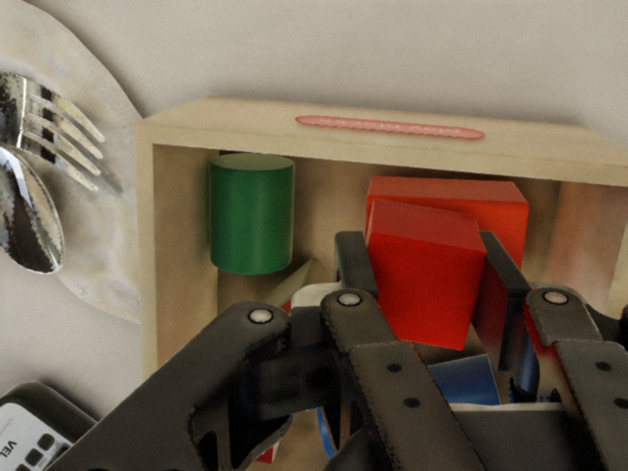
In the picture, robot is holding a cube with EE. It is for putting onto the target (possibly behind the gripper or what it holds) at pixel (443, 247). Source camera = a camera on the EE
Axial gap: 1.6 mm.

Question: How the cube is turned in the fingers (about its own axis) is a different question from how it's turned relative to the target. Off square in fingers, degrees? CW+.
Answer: +7.2°

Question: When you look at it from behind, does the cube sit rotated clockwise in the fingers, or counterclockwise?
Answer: clockwise

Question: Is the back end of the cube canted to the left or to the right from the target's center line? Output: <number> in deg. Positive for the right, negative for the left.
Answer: 0.7

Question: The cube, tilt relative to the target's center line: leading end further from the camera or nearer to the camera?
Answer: Nearer

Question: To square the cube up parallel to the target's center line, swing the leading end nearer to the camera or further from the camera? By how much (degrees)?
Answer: Further, 3.2°

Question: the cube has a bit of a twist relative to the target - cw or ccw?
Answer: cw

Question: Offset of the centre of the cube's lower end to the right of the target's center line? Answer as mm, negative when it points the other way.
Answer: -9

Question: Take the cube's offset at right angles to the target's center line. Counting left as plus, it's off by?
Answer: 9 mm
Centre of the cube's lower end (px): [414, 250]
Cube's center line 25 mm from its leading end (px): [417, 287]
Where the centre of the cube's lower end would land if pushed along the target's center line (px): [414, 249]
